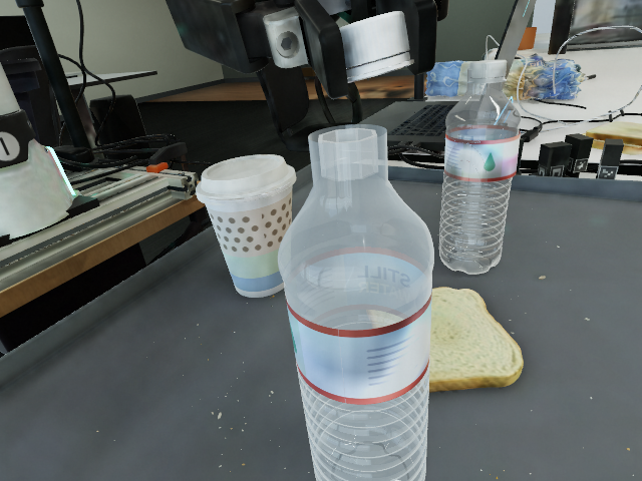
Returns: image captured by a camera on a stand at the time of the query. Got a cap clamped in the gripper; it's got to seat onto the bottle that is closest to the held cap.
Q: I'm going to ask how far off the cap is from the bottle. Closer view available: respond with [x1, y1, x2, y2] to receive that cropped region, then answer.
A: [270, 0, 480, 210]
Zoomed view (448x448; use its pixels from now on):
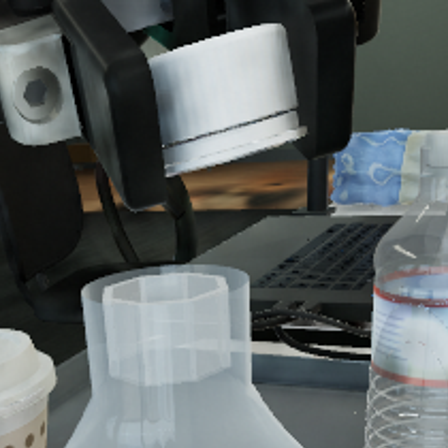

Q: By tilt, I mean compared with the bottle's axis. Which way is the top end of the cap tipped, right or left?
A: It's tipped left.

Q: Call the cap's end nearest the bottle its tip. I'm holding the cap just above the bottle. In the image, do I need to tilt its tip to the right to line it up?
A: No

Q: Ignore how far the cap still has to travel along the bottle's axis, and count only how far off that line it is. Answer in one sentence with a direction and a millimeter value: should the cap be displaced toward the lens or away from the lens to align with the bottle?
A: It should be displaced 9.0 mm toward the lens.

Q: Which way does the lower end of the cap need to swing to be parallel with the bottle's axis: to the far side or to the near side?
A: Far side

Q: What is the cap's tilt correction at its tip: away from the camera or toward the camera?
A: The tip needs 4° away from the camera.

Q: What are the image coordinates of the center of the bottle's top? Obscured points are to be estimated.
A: (164, 287)

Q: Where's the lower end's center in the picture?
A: (223, 158)

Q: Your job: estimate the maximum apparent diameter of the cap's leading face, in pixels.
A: 175 px

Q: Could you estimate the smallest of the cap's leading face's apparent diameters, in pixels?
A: 8 px

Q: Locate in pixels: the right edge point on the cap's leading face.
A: (309, 134)

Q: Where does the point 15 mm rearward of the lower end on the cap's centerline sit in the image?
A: (203, 57)

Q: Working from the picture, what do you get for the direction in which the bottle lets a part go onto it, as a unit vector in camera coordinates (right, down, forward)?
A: [0.09, 0.88, 0.46]

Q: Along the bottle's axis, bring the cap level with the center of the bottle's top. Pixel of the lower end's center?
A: (227, 270)
